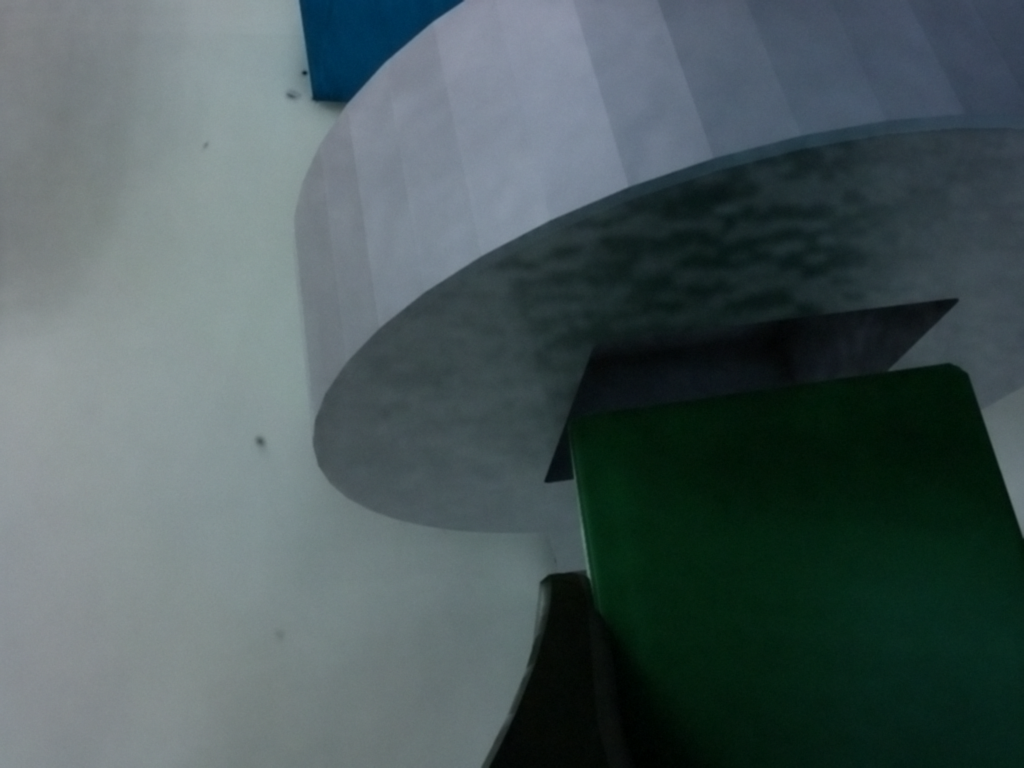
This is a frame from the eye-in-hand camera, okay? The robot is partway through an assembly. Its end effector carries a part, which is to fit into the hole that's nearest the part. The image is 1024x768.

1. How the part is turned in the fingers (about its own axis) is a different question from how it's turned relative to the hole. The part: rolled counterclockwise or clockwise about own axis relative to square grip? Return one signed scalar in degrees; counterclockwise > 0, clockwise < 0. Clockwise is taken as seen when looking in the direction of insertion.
9

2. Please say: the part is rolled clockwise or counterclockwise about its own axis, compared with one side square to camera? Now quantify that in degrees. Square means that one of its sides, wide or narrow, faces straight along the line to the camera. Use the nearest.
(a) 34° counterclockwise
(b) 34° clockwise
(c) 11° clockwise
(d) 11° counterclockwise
c

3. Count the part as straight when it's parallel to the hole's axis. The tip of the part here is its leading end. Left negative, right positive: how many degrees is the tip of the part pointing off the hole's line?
5°

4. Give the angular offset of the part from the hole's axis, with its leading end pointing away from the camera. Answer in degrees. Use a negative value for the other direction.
-1

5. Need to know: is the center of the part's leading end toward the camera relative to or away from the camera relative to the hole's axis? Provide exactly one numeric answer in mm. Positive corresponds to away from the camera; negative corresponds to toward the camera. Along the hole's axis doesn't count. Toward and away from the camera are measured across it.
-4.9

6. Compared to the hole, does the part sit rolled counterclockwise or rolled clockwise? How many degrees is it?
counterclockwise, 11°

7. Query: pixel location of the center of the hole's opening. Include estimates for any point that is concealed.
(724, 403)

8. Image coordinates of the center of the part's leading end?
(737, 447)

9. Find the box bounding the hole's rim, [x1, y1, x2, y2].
[543, 297, 963, 483]

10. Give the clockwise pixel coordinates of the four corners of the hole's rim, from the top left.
(594, 342), (963, 297), (812, 443), (543, 483)

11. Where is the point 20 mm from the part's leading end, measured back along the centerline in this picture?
(767, 581)

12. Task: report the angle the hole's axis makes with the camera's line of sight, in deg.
70°

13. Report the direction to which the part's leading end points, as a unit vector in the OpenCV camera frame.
[-0.11, -0.92, 0.38]

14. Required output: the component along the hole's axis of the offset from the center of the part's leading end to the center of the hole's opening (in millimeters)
9.1 mm

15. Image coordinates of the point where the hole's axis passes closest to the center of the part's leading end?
(741, 456)

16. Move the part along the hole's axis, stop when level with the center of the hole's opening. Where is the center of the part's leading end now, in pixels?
(720, 392)

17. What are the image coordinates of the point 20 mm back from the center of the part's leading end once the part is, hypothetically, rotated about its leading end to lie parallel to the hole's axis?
(778, 578)
